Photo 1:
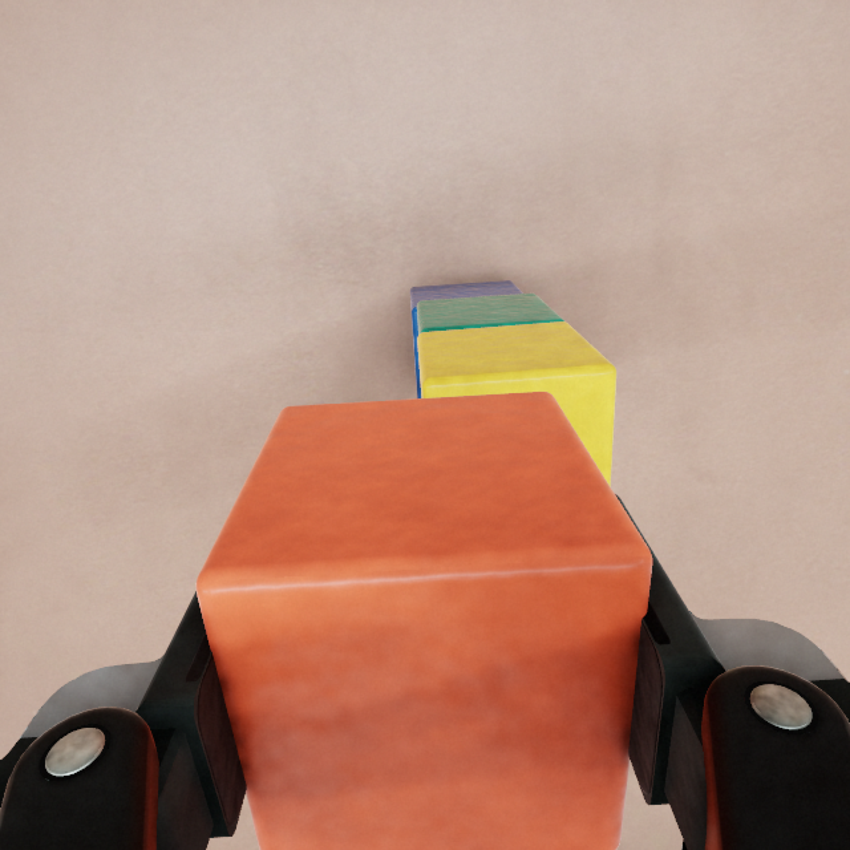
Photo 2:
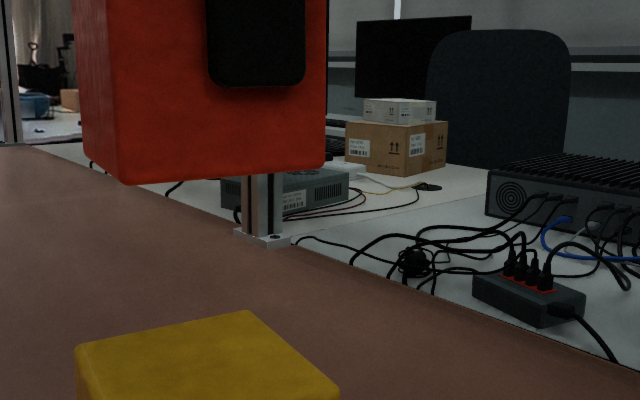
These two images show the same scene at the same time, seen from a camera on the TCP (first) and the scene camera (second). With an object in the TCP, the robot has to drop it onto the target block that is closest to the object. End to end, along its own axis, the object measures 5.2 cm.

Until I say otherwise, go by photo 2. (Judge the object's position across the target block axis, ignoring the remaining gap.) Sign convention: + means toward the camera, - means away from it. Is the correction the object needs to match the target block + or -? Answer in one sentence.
The correction is +.
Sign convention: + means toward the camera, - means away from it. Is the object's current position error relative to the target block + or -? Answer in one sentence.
The error is -.
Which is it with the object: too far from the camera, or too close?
Too far from the camera, 29.2 mm.
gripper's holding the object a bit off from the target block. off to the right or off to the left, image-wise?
to the right
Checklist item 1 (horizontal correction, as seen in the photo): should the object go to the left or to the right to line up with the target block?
Left
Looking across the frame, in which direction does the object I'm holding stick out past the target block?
To the right.
